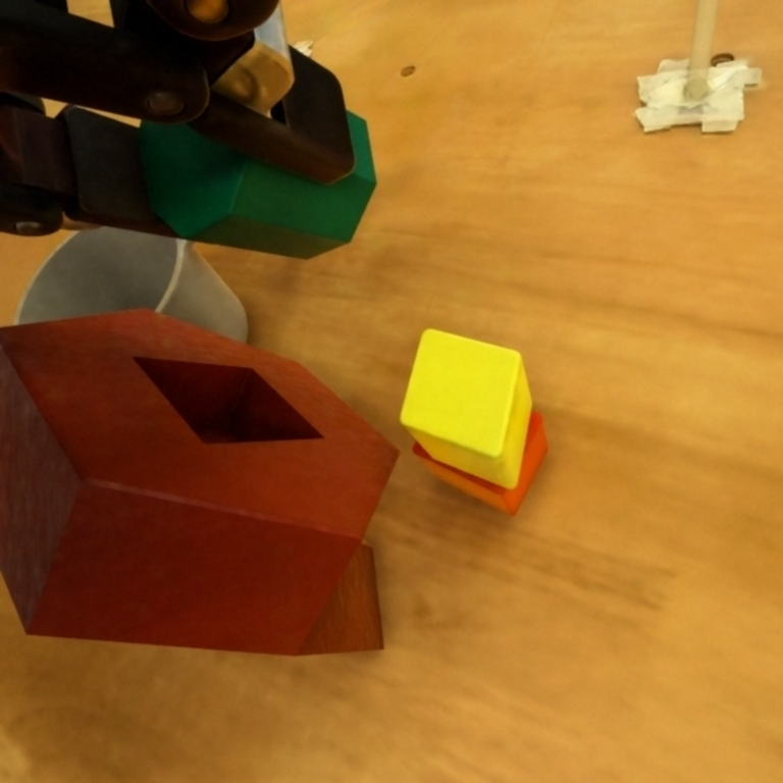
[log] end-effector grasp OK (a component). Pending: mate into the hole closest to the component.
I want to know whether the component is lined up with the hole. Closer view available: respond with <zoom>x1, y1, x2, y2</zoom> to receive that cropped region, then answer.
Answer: <zoom>0, 80, 480, 560</zoom>
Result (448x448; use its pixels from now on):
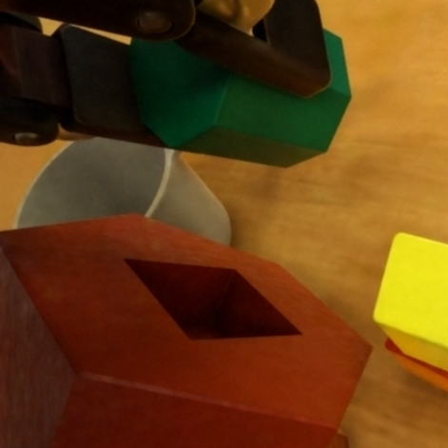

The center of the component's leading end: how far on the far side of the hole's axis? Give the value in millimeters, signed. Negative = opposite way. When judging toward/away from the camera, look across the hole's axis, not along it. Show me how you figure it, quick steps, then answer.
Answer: Leading end at (219, 146), hole at (216, 298)
Gap along the axis ≈ 39.4 mm
Pushed straight in, it lands at (168, 273)
Its miss has a component of 6.3 px away from the camera
Scale that way ≈ 1.45 px/mm
Offset = 6.3 / 1.45 = 4.3 mm
Final answer: 4.3

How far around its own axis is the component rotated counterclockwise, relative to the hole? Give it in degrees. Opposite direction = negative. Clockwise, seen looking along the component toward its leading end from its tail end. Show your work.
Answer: Across its leading end, its midline runs from (152, 133) to (271, 156)
Matched to the hole, that would run from (149, 130) to (274, 158)
So it's rolled about 5° counterclockwise
Final answer: 5

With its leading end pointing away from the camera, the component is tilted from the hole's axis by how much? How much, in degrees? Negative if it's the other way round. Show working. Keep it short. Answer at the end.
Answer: If it were straight, the component would be seen about 81° from end-on
It's seen about 74° from end-on
Its tail end leans 81 - 74 = 7° toward the camera, so its leading end points away from the camera
Final answer: 7

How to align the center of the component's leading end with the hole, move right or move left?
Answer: right

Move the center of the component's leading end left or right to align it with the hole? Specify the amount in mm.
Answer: right, 14.9 mm
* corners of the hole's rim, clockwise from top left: (122, 258), (235, 269), (303, 334), (190, 340)
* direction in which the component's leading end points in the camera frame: [-0.45, 0.80, 0.40]
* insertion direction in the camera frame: [-0.46, 0.84, 0.29]
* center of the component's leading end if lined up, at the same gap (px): (271, 173)
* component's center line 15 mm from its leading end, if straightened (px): (240, 91)
